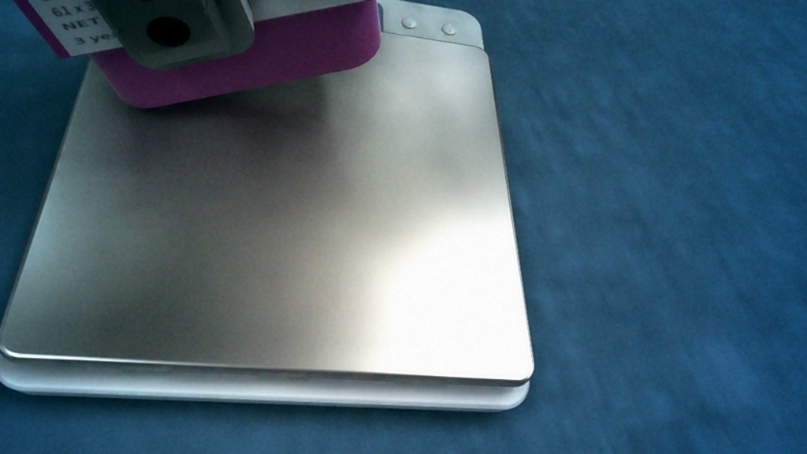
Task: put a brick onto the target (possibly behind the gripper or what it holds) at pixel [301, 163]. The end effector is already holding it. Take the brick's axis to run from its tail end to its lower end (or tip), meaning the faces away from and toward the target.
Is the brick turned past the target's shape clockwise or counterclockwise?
counterclockwise
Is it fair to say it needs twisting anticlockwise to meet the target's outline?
No
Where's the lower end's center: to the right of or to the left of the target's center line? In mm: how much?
left, 13.8 mm
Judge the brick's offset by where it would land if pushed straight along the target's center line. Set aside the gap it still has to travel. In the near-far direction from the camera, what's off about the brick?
It's too far from the camera.
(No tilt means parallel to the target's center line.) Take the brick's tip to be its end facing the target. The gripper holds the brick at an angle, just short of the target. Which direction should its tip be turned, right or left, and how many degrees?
Left, 16.2 degrees
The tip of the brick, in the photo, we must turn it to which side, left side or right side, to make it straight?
left
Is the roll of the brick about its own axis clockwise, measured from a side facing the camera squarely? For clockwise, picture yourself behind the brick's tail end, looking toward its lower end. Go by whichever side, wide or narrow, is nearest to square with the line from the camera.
yes
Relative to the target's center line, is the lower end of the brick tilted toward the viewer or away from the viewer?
away
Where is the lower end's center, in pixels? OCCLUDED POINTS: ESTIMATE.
[247, 41]
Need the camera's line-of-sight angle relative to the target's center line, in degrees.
38.0°
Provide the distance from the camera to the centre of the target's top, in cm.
14.6 cm
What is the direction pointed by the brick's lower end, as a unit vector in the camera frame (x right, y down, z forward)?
[0.06, 0.44, 0.90]
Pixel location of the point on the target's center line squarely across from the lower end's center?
[306, 127]
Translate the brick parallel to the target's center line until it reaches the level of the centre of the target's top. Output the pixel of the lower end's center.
[246, 80]
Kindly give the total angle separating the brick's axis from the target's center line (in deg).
17.3°
